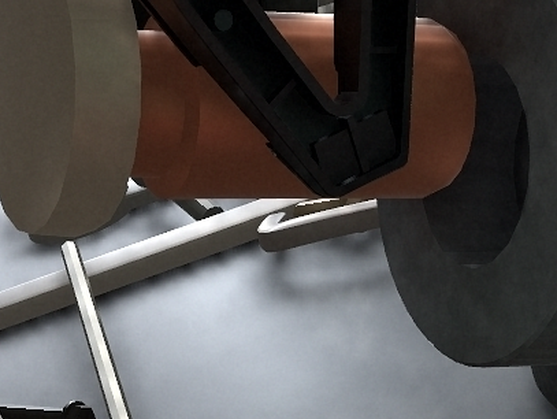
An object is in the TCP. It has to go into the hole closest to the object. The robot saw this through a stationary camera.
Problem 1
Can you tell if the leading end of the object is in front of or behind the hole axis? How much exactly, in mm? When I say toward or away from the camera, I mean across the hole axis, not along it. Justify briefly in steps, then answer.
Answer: Leading end at [433, 108], hole at [471, 159]
Gap along the axis ≈ 1.1 mm
Pushed straight in, it lands at [440, 108]
Its miss has a component of 33.3 px away from the viewer
Scale that way ≈ 3.53 px/mm
Offset = 33.3 / 3.53 = 9.4 mm
Answer: Behind, 9.4 mm

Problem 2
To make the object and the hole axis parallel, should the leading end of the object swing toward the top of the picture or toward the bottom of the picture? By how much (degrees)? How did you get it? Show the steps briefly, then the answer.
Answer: Leading end at [433, 108]
50 mm back along its center line: [112, 103]
If it were straight, that would be at [113, 100]
The difference has a component of 3.0 px toward the bottom of the picture
At about 7.45 px/mm, that's 3.0 / 7.45 = 0.4 mm
Its tail end leans asin(0.4 / 50) = 0° that way
Answer: 0°

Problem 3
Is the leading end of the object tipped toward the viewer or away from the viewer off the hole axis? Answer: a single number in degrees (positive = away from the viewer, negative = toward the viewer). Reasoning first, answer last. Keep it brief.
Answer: If it were straight, the object would be seen about 60° from end-on
It's seen about 61° from end-on
Its tail end leans 61 - 60 = 1° away from the viewer, so its leading end points toward the viewer
Answer: -1

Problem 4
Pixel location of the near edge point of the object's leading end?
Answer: [478, 108]

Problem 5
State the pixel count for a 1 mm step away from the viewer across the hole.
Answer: 3.6

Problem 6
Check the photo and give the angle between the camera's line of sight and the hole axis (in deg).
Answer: 59°

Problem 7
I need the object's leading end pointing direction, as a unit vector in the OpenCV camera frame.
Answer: [0.91, -0.04, 0.42]
